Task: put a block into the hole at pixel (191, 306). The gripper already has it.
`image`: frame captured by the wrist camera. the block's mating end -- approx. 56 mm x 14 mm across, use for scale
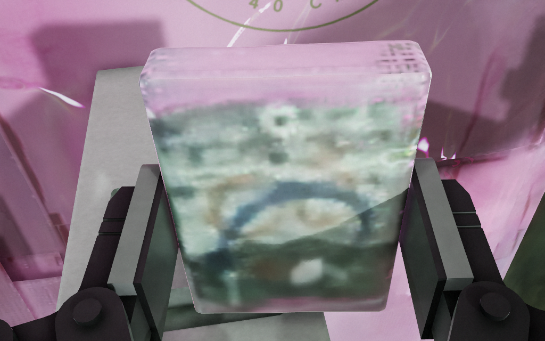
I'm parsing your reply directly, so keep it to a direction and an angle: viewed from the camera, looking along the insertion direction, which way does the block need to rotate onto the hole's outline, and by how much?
counterclockwise 9°
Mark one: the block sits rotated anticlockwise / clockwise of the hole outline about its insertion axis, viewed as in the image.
clockwise
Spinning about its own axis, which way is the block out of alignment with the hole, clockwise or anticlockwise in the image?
It's out clockwise.
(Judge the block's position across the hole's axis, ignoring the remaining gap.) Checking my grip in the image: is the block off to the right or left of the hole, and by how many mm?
Right, 29.8 mm
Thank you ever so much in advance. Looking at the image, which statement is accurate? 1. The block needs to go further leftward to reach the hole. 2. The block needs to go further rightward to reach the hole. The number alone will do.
1
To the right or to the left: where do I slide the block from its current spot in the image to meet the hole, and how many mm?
To the left, 29.8 mm
